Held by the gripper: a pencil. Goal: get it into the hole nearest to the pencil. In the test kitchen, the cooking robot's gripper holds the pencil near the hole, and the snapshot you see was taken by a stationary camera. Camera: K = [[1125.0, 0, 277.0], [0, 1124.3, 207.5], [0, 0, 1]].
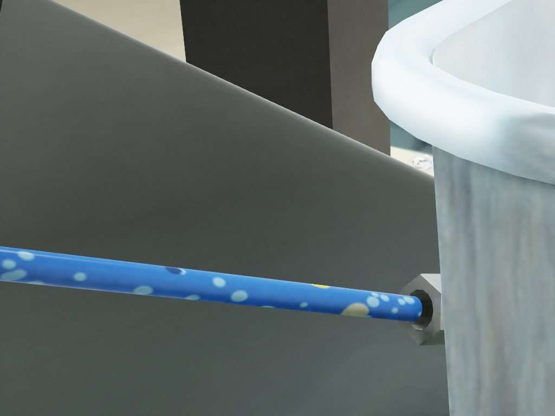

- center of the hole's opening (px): (419, 309)
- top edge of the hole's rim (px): (418, 289)
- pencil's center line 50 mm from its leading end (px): (271, 293)
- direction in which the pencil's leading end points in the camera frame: [0.76, 0.13, 0.64]
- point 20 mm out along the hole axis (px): (362, 310)
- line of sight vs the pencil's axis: 43 deg
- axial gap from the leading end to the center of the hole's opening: 2.1 mm
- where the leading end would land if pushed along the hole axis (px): (418, 309)
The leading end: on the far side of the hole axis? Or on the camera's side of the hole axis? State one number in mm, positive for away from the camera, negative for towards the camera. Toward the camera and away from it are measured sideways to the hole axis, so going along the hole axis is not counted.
0.2
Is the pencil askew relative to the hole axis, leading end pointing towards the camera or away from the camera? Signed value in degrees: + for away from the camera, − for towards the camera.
5
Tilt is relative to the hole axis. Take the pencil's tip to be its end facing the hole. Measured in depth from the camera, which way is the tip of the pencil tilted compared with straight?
Away from the camera
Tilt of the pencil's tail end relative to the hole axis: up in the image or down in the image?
up
